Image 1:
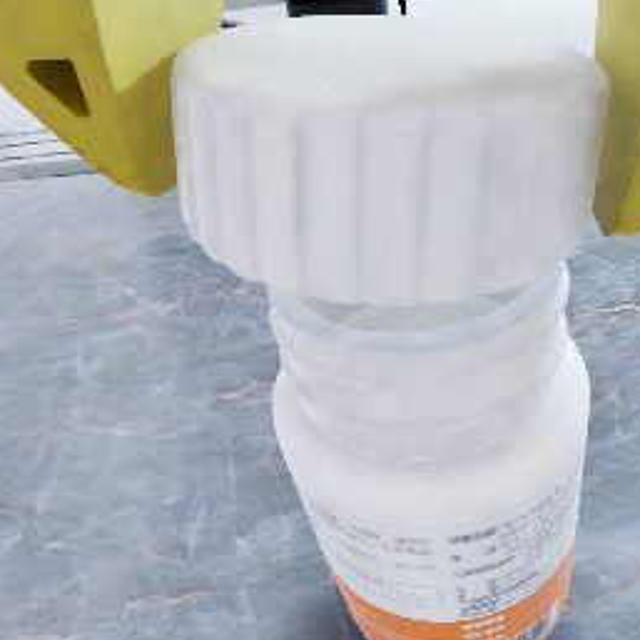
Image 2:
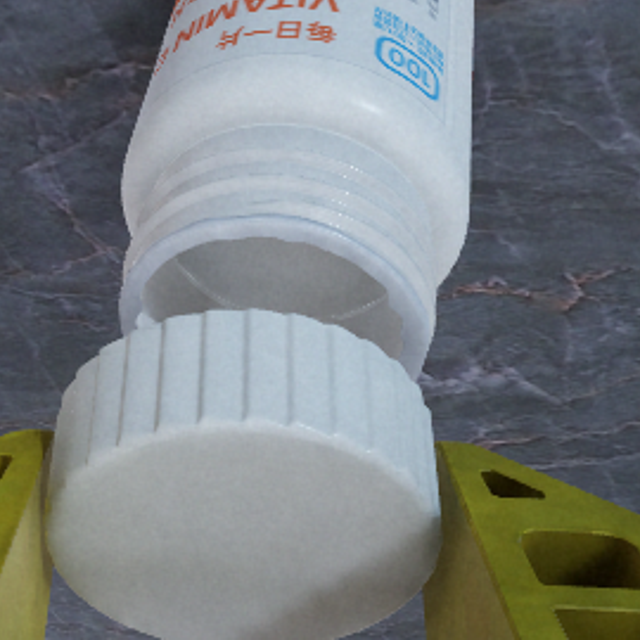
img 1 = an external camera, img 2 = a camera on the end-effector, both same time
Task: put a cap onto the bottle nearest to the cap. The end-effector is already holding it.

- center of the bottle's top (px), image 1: (413, 250)
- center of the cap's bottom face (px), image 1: (386, 188)
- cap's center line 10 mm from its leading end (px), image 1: (389, 94)
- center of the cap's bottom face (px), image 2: (243, 439)
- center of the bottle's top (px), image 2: (269, 336)
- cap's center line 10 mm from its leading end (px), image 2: (242, 513)
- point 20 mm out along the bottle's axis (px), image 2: (245, 477)
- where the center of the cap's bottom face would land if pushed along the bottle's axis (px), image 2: (255, 367)
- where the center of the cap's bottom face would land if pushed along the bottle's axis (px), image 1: (396, 276)

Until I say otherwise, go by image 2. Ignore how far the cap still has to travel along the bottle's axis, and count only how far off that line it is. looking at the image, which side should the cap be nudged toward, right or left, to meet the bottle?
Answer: right

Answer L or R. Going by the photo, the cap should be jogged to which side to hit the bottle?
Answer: R

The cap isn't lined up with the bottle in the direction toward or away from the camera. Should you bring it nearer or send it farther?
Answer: Nearer

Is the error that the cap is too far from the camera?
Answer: Yes

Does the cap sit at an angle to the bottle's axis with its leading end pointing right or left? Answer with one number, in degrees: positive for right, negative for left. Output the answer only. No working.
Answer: -7

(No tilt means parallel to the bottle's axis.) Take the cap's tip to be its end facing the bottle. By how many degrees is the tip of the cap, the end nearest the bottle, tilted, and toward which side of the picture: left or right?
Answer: 7° to the left

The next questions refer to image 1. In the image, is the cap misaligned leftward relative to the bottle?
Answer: Yes

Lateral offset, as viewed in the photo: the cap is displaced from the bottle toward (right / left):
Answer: Left
